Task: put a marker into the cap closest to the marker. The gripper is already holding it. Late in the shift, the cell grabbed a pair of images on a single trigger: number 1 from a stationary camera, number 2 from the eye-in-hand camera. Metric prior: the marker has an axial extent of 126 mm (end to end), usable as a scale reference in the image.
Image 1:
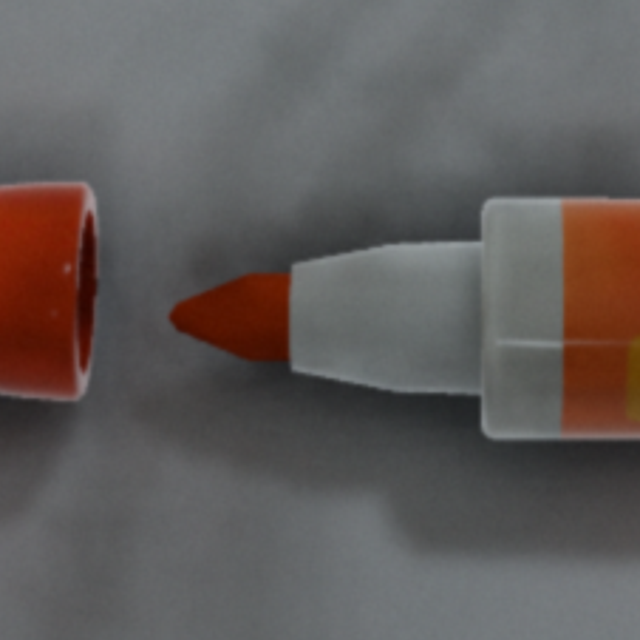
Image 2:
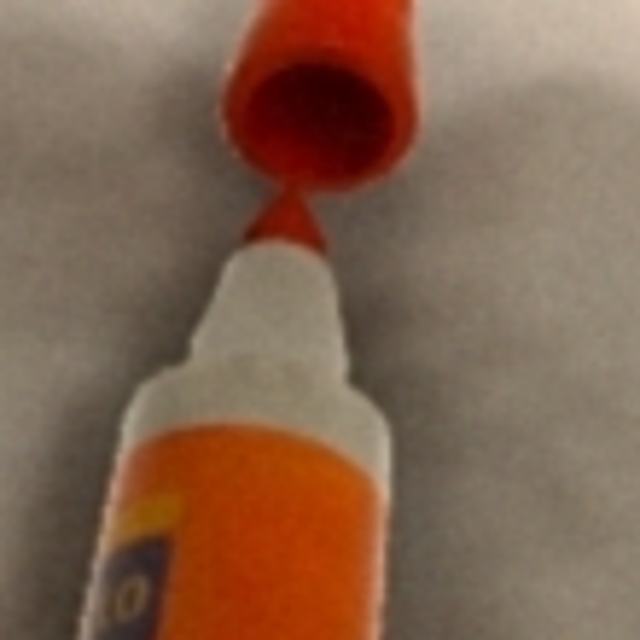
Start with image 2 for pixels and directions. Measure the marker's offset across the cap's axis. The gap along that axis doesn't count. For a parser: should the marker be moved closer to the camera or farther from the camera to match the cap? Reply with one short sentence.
It should be moved closer to the camera.
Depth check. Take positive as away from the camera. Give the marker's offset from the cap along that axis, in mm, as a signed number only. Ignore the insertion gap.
+1.5
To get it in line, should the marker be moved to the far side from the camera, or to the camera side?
To the camera side, 1.5 mm.
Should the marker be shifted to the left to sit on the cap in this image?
No
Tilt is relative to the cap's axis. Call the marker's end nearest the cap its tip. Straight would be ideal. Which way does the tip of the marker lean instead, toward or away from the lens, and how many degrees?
Away from the lens, 2°
